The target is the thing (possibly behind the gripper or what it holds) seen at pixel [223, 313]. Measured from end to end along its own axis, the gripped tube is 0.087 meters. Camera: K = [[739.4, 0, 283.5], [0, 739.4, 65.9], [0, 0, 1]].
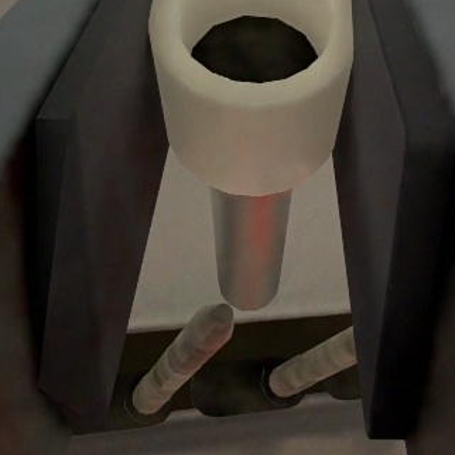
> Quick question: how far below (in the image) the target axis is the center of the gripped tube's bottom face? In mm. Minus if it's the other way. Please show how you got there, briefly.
Lower end at (249, 280), target at (223, 313)
Gap along the axis ≈ 4.9 mm
Pushed straight on, it lands at (243, 286)
Its miss has a component of 28.6 px toward the top of the picture
Scale that way ≈ 5.1 px/mm
Offset = 28.6 / 5.1 = 5.6 mm
Answer: -5.6
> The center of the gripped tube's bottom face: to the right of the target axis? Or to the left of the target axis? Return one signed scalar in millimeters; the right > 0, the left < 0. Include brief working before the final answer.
Lower end at (249, 280), target at (223, 313)
Gap along the axis ≈ 4.9 mm
Pushed straight on, it lands at (243, 286)
Its miss has a component of 19.5 px to the right
Scale that way ≈ 4.9 px/mm
Offset = 19.5 / 4.9 = 4.0 mm
Answer: 4.0
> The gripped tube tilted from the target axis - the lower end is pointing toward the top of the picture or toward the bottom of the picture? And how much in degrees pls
down, 3 deg
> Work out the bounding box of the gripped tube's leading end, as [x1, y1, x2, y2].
[218, 251, 279, 310]
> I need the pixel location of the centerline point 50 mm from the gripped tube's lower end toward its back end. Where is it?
(251, 171)
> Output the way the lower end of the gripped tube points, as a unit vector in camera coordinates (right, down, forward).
[-0.05, 0.55, 0.83]
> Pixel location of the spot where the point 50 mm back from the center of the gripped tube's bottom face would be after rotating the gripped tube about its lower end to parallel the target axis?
(325, 193)
